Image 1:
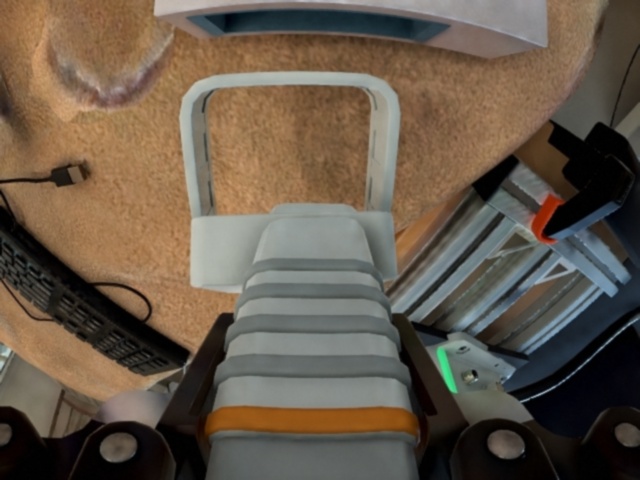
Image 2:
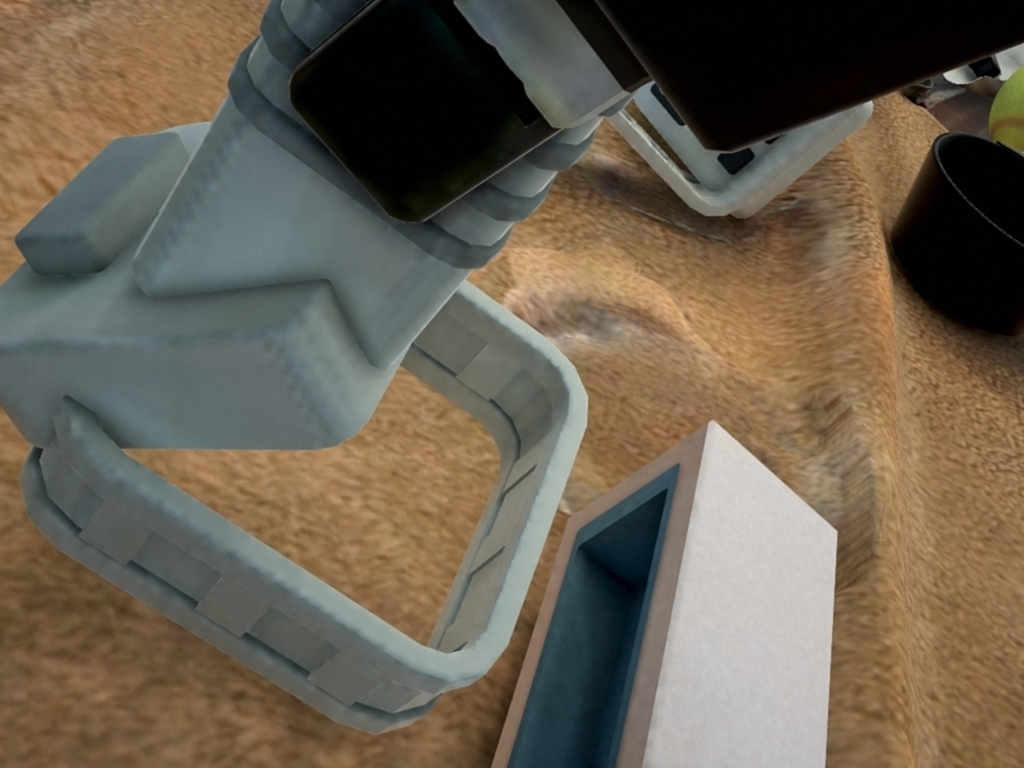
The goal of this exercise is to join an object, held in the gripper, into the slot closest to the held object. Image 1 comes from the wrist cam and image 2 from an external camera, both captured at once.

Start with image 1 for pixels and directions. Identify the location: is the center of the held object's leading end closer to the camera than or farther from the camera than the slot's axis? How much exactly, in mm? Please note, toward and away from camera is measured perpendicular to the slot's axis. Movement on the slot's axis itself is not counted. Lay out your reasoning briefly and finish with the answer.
Image 1: leading end at x=289, y=72, slot at x=318, y=21
Image 2: leading end at x=513, y=555, slot at x=583, y=665
Let g be the gap along the axis, d the offset away from image 1's camera, and s the offset to the right in image 1
s ≈ -9.3 mm
In image 1 it looks 19.2 mm out along the axis: 0.96 g + 0.29 d + 0.01 s = 19.2
In image 2 it looks -7.2 mm across the axis (down is positive): 0.66 d + 0.75 s = -7.2
Solving: g = 20.2 mm, d = -0.3 mm
So: Closer, 0.3 mm

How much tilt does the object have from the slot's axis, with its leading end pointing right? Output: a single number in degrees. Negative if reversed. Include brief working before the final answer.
Leading end at x=289, y=72
50 mm back along its center line: x=290, y=199
If it were straight, that would be at x=287, y=204
The difference has a component of 3.0 px right
At about 2.53 px/mm, that's 3.0 / 2.53 = 1.2 mm
Its rear end leans asin(1.2 / 50) = 1° that way, so its leading end points left
So: -1

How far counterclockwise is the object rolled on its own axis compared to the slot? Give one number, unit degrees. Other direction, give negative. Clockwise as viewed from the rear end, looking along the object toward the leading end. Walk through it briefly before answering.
Across its leading end, its midline runs from x=206, y=77 to x=373, y=75
Matched to the slot, that would run from x=208, y=77 to x=375, y=75
So it's rolled about 6° clockwise
So: -6

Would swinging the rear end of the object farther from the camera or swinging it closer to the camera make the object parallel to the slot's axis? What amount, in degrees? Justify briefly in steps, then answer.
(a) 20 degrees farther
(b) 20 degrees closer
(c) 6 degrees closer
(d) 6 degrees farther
Leading end at x=289, y=72
50 mm back along its center line: x=290, y=199
If it were straight, that would be at x=287, y=204
The difference has a component of 3.5 px farther from the camera
At about 0.71 px/mm, that's 3.5 / 0.71 = 4.9 mm
Its rear end leans asin(4.9 / 50) = 6° that way, so its leading end points closer to the camera
So: c

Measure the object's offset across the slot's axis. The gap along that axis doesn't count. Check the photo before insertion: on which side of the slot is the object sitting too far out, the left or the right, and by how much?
The left, 9.3 mm

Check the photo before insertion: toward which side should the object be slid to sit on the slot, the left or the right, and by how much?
The right, 9.3 mm
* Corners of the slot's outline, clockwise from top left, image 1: x=203, y=16, x=433, y=23, x=412, y=38, x=224, y=32
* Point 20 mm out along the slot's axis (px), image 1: x=315, y=72
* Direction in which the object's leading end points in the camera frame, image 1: [0.02, -0.88, -0.48]
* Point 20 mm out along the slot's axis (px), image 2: x=498, y=596
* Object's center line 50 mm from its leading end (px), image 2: x=272, y=393
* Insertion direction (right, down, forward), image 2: [0.74, 0.63, 0.24]
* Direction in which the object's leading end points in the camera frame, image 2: [0.80, 0.57, 0.20]
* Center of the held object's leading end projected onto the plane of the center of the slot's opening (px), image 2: x=597, y=623
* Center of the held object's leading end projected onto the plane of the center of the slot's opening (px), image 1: x=292, y=20

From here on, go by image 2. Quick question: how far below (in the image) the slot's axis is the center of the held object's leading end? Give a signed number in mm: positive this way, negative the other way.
-7.1

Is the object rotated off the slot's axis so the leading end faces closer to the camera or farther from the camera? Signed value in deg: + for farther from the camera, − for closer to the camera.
-3

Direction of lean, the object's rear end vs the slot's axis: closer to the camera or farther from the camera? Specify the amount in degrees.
Farther, 3 degrees

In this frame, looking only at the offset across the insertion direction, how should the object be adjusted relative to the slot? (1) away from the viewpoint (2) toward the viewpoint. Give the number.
2
